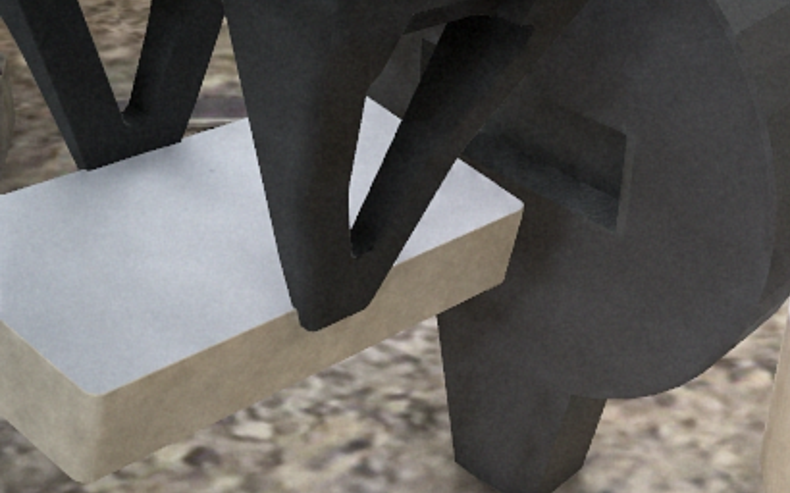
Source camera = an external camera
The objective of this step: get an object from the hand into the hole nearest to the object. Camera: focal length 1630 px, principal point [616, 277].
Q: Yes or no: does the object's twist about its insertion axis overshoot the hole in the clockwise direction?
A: Yes
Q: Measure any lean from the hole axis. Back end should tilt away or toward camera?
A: away
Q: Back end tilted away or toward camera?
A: toward
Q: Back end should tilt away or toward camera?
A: away
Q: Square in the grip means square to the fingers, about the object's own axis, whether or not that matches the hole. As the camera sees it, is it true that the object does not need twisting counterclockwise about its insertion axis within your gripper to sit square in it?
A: No
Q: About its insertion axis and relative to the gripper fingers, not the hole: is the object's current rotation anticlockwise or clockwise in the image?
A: clockwise
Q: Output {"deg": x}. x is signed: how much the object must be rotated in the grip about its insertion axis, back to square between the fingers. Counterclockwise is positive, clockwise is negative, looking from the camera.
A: {"deg": 5}
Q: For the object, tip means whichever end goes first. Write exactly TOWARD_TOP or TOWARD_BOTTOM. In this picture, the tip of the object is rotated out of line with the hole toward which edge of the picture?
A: TOWARD_BOTTOM
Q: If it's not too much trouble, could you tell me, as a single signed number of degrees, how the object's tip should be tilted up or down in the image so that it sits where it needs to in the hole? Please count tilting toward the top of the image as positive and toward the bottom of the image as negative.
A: +6°
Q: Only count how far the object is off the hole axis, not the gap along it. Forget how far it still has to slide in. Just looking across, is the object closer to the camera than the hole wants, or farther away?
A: farther away
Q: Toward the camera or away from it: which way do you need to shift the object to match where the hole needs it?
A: Toward
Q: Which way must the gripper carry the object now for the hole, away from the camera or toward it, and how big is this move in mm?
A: Toward the camera, 1.6 mm.
